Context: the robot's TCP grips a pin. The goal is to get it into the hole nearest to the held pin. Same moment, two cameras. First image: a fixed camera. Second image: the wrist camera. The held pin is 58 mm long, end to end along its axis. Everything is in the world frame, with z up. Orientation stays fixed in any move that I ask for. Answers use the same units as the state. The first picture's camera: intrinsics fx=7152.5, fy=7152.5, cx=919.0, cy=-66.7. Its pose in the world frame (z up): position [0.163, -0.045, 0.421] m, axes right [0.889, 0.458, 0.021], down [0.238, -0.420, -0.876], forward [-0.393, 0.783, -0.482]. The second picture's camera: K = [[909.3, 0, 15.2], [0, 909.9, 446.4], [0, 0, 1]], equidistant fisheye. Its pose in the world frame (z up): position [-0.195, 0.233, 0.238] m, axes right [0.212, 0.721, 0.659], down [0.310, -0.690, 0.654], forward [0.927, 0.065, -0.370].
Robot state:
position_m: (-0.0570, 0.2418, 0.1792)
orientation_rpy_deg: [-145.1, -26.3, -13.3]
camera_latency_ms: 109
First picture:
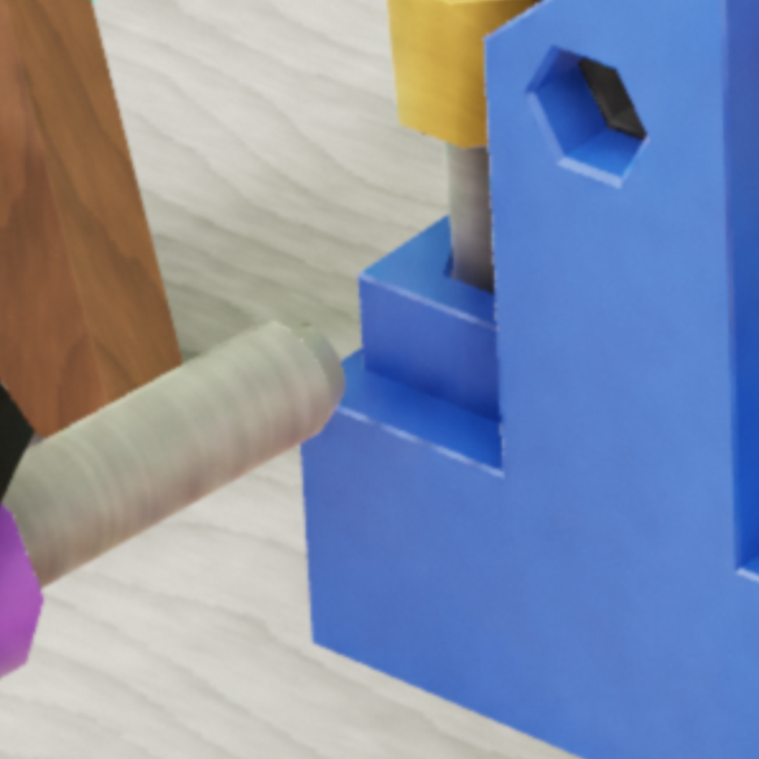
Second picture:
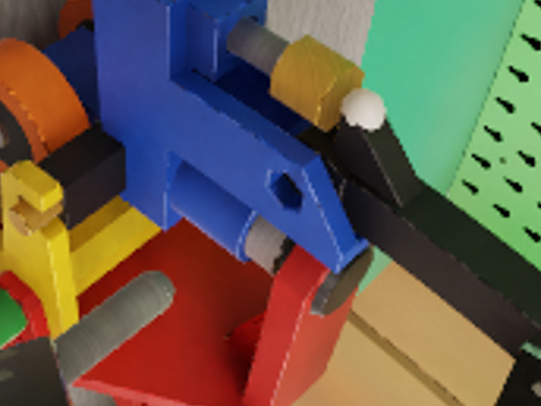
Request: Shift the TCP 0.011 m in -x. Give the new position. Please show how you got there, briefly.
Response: Now at (-0.0570, 0.2418, 0.1792)
Move by (-0.0110, 0.0000, 0.0000)
x: -0.0570 - 0.0110 = -0.0680
y: 0.2418 + 0.0000 = 0.2418
z: 0.1792 + 0.0000 = 0.1792
Final answer: (-0.0680, 0.2418, 0.1792)

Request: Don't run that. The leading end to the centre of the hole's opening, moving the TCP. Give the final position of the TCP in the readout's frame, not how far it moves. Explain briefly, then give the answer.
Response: Now at (-0.0570, 0.2418, 0.1792)
Move by (0.0019, 0.0322, 0.0026)
x: -0.0570 + 0.0019 = -0.0551
y: 0.2418 + 0.0322 = 0.2740
z: 0.1792 + 0.0026 = 0.1818
Final answer: (-0.0551, 0.2740, 0.1818)
